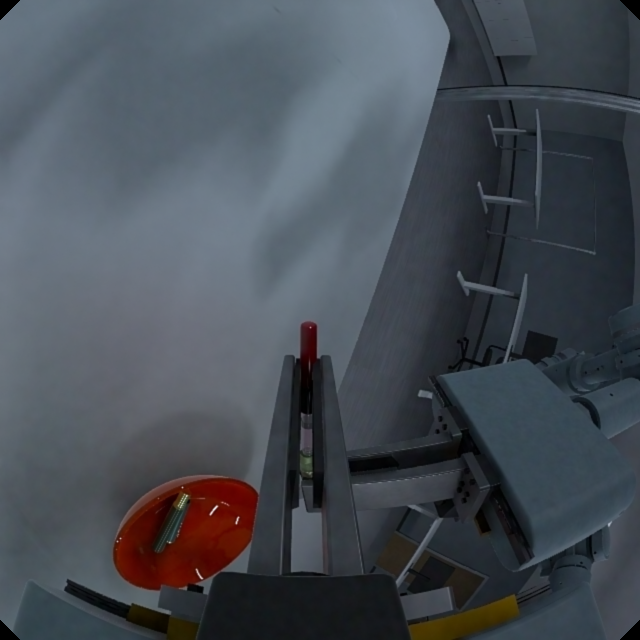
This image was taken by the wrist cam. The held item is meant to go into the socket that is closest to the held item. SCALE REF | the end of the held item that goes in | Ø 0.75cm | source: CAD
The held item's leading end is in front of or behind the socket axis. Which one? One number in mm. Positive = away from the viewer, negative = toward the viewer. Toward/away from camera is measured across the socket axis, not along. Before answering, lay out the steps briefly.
Leading end at [308, 451], socket at [307, 452]
Gap along the axis ≈ 2.8 mm
Pushed straight in, it lands at [308, 455]
Its miss has a component of 3.2 px toward the viewer
Scale that way ≈ 1.42 px/mm
Offset = 3.2 / 1.42 = 2.3 mm
Final answer: -2.3
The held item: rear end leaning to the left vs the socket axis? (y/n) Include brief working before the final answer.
Leading end at [308, 451]
50 mm back along its center line: [308, 370]
If it were straight, that would be at [297, 369]
The difference has a component of 10.6 px to the right
At about 2.45 px/mm, that's 10.6 / 2.45 = 4.3 mm
Its rear end leans asin(4.3 / 50) = 5° that way, so its leading end points to the left
Final answer: no
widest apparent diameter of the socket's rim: 14 px
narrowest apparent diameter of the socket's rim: 10 px
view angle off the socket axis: 42 degrees
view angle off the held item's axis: 41 degrees
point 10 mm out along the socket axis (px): [305, 439]
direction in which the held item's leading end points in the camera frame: [-0.02, 0.91, 0.41]
